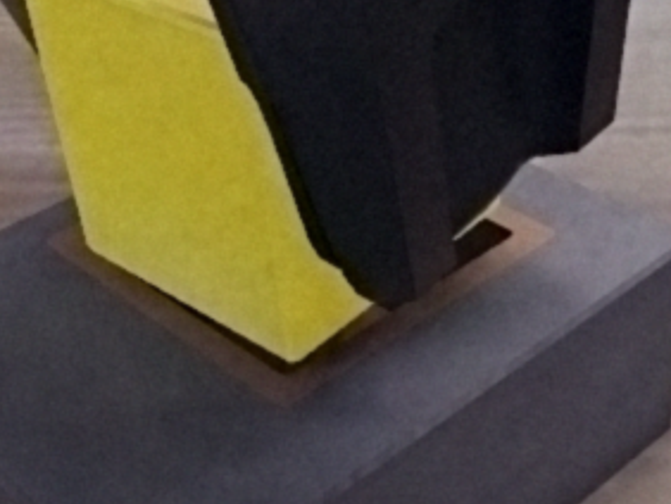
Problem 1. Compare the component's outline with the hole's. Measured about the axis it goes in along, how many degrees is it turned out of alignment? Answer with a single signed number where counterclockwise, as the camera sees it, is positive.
+3 degrees
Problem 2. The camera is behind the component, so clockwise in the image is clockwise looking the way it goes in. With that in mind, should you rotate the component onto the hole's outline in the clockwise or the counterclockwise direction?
Rotate it in the clockwise direction.
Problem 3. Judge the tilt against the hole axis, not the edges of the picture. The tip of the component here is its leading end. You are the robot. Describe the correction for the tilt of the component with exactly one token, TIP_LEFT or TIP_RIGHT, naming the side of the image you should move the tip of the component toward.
TIP_LEFT
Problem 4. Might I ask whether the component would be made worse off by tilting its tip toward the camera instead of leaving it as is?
No
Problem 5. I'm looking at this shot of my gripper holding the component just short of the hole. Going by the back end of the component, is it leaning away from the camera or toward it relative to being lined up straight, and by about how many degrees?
Toward the camera, 2°
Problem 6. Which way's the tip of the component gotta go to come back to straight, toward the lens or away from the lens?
Toward
